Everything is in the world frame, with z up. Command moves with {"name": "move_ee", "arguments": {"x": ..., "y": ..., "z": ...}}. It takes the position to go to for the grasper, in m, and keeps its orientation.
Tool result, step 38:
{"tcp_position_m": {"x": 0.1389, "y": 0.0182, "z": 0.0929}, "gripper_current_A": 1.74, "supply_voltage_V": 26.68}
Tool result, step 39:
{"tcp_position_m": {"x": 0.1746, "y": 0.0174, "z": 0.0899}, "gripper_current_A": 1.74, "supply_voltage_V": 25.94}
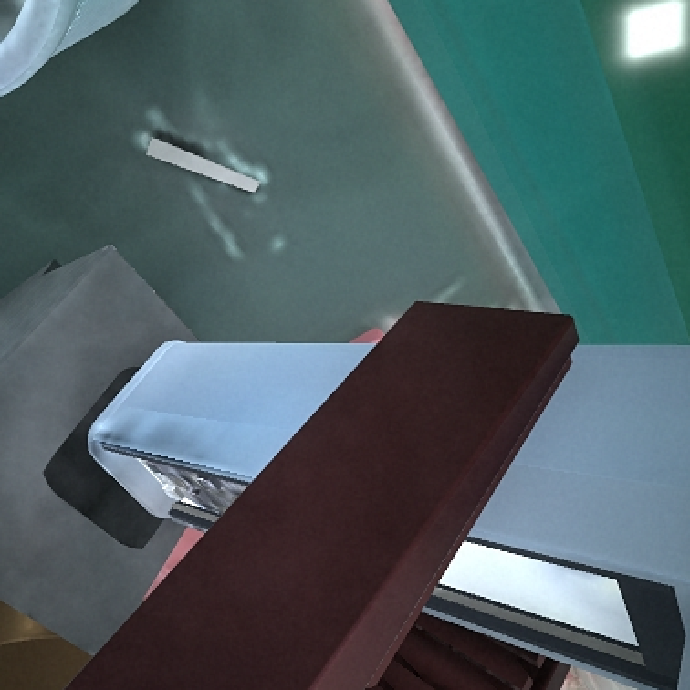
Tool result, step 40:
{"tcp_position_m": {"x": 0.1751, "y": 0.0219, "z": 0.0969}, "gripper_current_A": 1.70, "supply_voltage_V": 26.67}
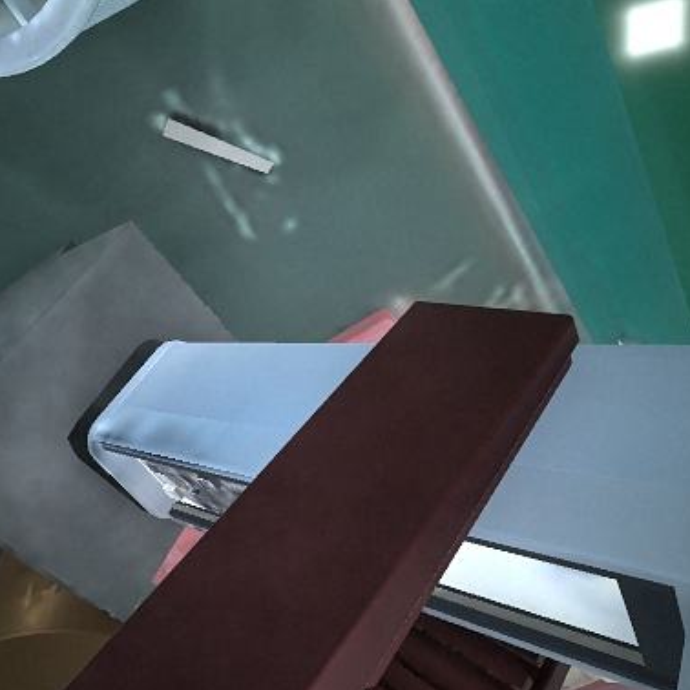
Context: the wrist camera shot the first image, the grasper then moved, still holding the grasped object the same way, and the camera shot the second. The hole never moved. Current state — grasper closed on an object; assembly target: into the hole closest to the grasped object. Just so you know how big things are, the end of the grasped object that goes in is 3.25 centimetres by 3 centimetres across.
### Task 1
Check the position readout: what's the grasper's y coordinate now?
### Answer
0.0219
